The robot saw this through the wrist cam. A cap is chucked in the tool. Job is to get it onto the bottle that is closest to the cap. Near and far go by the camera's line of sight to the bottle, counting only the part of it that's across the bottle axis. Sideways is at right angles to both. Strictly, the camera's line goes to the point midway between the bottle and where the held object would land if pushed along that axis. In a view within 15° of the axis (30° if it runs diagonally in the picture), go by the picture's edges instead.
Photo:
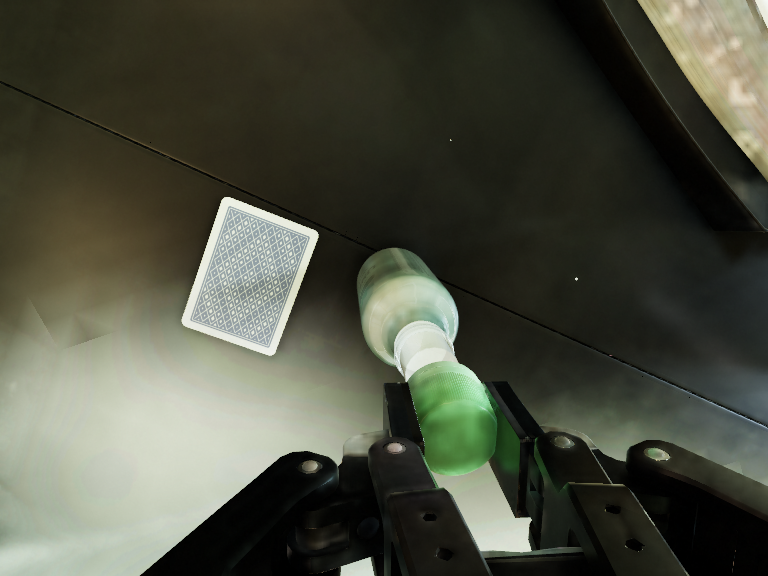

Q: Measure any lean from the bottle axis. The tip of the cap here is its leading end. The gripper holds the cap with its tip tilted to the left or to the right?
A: The tip is tilted to the right.
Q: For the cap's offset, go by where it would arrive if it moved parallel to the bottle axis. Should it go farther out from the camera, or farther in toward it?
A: Farther out from the camera, 6 mm.
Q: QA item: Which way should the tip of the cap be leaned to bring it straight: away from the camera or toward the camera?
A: The tip should be leaned 7° away from the camera.
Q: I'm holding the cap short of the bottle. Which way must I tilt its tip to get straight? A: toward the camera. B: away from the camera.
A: B
